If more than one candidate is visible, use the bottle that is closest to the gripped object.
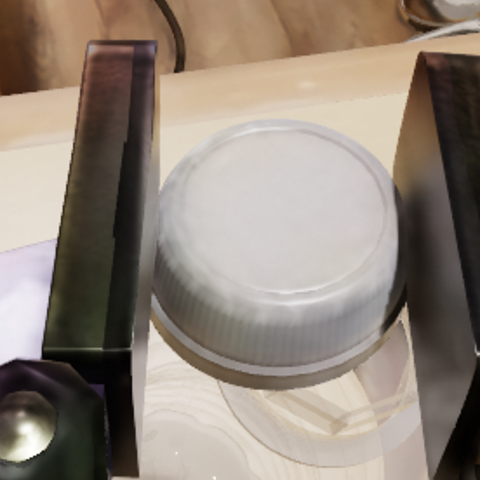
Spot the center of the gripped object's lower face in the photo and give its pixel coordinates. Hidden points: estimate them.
(274, 267)

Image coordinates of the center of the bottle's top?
(348, 319)

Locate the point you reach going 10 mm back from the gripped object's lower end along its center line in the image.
(281, 213)

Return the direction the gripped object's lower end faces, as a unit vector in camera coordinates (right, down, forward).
[-0.05, 0.72, 0.69]

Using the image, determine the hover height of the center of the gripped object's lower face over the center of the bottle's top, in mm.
15.5

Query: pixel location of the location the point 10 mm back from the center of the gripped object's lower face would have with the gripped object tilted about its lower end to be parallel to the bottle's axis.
(295, 234)

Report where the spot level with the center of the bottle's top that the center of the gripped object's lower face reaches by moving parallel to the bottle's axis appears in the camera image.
(247, 310)

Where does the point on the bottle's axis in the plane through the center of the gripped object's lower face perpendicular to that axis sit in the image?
(385, 279)

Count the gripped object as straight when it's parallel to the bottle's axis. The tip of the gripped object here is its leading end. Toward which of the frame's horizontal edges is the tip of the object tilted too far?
Toward the bottom edge

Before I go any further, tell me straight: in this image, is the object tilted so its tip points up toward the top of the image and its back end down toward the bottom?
No

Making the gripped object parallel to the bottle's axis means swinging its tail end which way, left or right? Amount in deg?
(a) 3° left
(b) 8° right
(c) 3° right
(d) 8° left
b

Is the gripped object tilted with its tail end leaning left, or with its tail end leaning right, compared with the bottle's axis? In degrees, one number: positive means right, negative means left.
-8

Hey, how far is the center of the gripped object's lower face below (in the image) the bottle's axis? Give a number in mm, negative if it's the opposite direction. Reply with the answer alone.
-0.4

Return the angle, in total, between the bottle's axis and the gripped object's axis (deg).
16
